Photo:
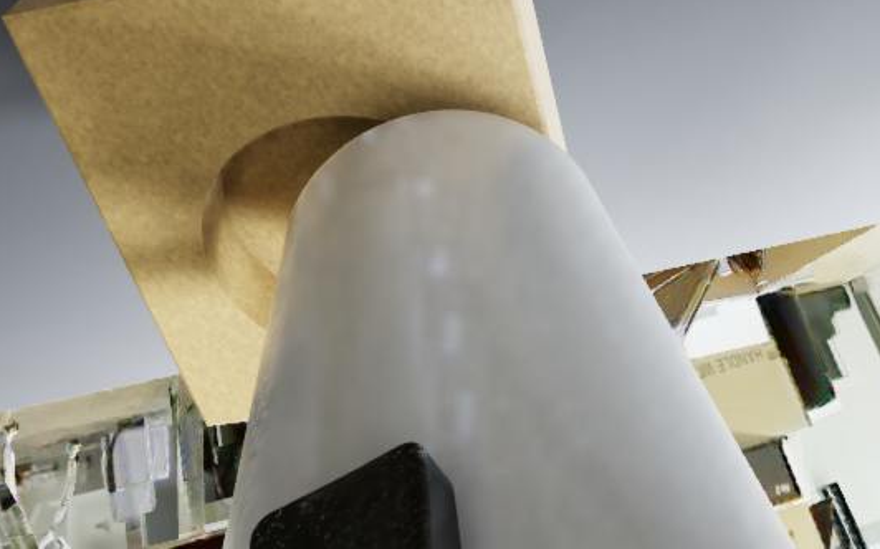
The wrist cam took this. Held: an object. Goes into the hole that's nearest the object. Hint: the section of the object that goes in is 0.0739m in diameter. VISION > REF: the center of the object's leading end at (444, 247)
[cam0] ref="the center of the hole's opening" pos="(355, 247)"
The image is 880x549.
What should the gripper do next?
Swing the object's tail end 8° left and 7° farther from the camera, pivoting on its leading end. Shift the object 21 mm left and 12 mm farther from the camera. Then push it straight in.

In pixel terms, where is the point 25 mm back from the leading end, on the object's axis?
(456, 318)

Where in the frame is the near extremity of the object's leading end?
(467, 107)

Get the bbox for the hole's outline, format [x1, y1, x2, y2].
[202, 116, 509, 359]

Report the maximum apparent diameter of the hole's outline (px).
310

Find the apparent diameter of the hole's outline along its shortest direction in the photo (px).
240

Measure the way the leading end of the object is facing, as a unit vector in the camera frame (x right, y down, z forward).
[-0.09, -0.36, 0.93]

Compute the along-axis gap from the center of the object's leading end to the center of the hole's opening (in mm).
9

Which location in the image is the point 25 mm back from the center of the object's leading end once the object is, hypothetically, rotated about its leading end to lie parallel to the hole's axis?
(437, 328)

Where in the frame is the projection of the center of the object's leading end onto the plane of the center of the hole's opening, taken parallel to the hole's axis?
(447, 221)
